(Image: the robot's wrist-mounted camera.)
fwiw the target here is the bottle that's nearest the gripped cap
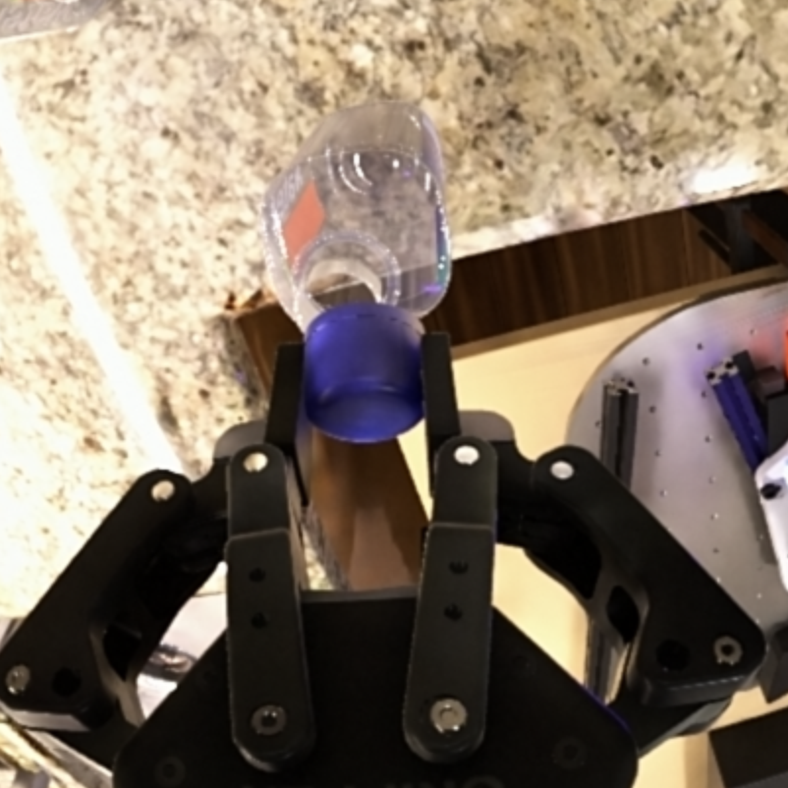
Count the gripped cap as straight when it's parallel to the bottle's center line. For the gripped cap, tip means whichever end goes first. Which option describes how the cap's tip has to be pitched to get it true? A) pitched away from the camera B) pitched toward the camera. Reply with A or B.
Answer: A

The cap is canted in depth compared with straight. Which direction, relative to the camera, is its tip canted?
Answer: Toward the camera

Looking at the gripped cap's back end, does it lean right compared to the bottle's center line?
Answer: yes

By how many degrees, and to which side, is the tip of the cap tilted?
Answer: 10° to the left

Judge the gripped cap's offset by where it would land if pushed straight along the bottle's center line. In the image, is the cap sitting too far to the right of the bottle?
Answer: Yes

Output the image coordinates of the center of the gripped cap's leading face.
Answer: x=364, y=337

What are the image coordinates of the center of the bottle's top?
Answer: x=338, y=309

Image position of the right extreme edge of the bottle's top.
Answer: x=384, y=318

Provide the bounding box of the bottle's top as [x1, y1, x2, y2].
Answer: [293, 267, 384, 349]

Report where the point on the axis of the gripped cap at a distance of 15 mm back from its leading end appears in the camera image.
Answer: x=365, y=388

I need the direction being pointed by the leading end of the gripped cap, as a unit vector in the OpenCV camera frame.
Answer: [-0.08, -0.87, 0.49]

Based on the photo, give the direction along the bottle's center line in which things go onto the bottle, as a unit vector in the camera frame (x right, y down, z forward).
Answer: [-0.02, -0.53, 0.85]

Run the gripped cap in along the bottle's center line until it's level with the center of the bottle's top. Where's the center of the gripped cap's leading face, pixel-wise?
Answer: x=368, y=311

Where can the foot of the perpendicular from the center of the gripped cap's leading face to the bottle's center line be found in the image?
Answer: x=332, y=335
